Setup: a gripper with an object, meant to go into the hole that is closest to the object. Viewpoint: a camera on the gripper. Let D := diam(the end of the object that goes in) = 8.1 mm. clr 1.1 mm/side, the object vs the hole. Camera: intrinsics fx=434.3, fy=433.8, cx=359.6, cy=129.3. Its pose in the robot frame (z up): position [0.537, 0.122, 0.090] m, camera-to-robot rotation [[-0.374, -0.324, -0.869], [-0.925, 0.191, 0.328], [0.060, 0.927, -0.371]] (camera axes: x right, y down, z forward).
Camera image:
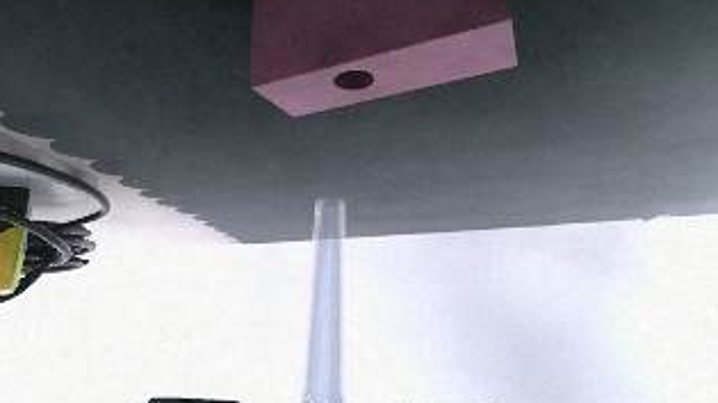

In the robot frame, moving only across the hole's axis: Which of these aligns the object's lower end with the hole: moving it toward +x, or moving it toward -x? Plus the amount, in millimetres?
-x, 7.3 mm

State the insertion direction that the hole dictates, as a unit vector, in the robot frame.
[0.00, 0.00, -1.00]

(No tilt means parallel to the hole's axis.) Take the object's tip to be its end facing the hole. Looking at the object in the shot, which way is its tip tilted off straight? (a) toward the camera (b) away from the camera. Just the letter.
b

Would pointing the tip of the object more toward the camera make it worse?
No

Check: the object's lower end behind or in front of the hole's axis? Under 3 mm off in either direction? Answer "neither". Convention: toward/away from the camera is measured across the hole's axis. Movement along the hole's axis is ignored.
In front

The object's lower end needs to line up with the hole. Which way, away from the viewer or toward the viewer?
Away

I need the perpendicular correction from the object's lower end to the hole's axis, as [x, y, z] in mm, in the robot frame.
[-7.3, -4.2, 0.0]

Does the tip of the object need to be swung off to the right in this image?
No.

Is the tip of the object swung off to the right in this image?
Yes.

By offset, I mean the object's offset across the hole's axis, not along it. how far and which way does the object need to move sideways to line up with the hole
6.8 mm right

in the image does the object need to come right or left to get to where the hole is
right
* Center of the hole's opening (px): (353,80)
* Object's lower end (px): (330,202)
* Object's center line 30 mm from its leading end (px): (324,361)
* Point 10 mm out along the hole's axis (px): (356,117)
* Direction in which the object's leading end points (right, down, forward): [0.00, -0.85, 0.53]
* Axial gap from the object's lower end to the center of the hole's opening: 31.7 mm
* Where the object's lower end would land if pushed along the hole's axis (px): (325,71)
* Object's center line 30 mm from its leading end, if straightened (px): (335,360)
